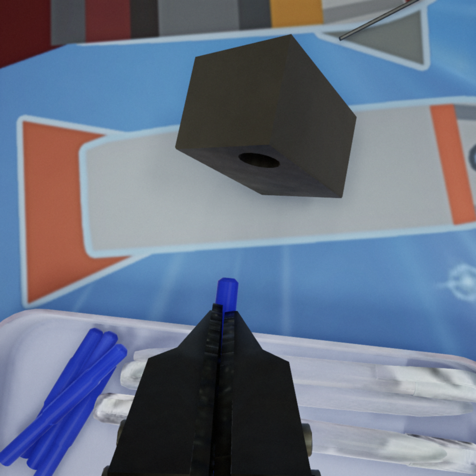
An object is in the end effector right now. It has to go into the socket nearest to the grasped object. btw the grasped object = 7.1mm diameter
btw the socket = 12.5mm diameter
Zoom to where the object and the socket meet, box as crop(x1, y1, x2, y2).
crop(120, 100, 370, 350)
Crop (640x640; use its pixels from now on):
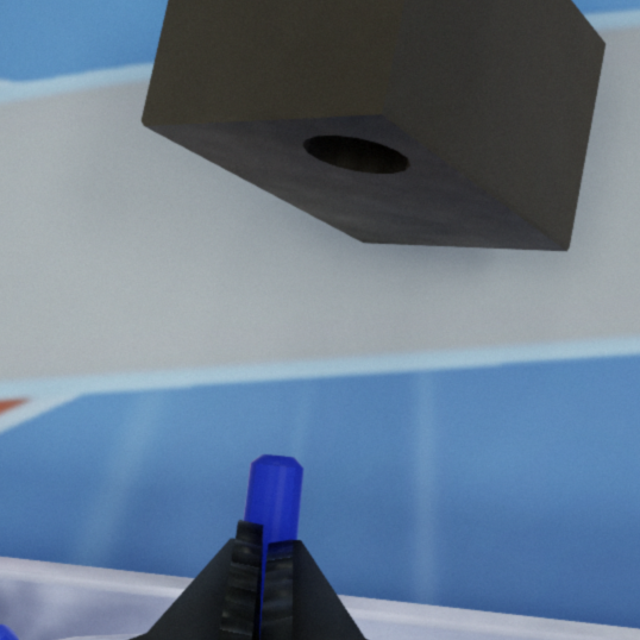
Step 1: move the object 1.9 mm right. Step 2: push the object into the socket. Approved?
No. Swing the object's back end 5.5° left, pivoting on its leading end. Then make that move, and slide it straight in.
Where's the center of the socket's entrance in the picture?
(356, 155)
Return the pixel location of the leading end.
(278, 455)
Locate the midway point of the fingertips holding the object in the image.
(266, 551)
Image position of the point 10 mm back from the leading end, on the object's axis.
(268, 546)
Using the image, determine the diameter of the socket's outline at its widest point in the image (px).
108 px
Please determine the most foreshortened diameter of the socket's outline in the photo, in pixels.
32 px
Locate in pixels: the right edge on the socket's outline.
(410, 166)
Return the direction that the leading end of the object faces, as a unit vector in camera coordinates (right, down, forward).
[0.10, -0.99, 0.09]
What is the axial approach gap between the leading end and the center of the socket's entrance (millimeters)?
35.7 mm
